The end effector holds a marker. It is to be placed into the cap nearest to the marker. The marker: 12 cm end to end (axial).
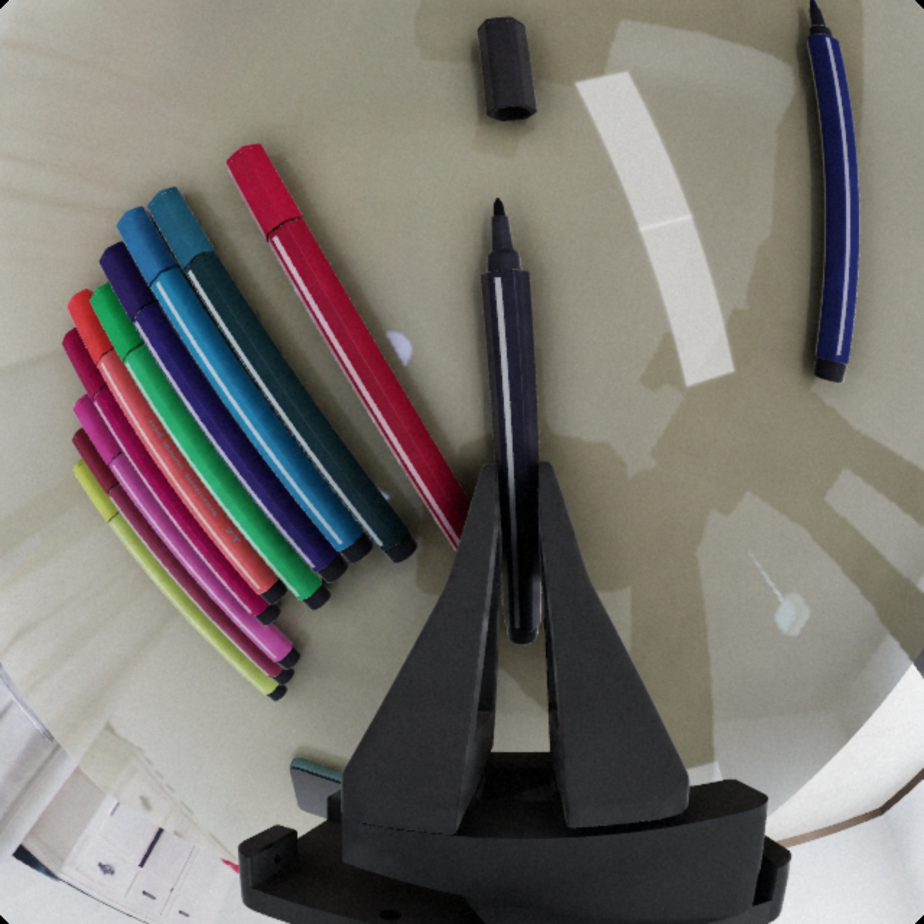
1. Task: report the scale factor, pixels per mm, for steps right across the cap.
4.4
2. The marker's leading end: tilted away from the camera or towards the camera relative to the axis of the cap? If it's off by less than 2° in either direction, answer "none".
none
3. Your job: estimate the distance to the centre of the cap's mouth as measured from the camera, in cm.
11.2 cm
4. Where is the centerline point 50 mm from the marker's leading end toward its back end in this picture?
(514, 410)
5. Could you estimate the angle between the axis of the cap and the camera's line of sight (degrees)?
67°
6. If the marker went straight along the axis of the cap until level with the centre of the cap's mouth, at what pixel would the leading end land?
(489, 114)
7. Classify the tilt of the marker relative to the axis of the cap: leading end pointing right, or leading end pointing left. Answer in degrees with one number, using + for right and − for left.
-1
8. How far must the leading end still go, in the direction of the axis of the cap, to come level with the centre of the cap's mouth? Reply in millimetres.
21.3 mm
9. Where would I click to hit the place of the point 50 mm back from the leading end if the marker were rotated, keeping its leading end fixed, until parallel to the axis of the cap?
(511, 409)
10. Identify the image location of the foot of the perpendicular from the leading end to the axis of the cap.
(520, 196)
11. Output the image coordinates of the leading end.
(497, 197)
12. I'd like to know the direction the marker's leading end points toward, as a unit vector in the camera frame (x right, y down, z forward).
[-0.09, -0.93, -0.34]
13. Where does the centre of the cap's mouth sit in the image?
(511, 113)
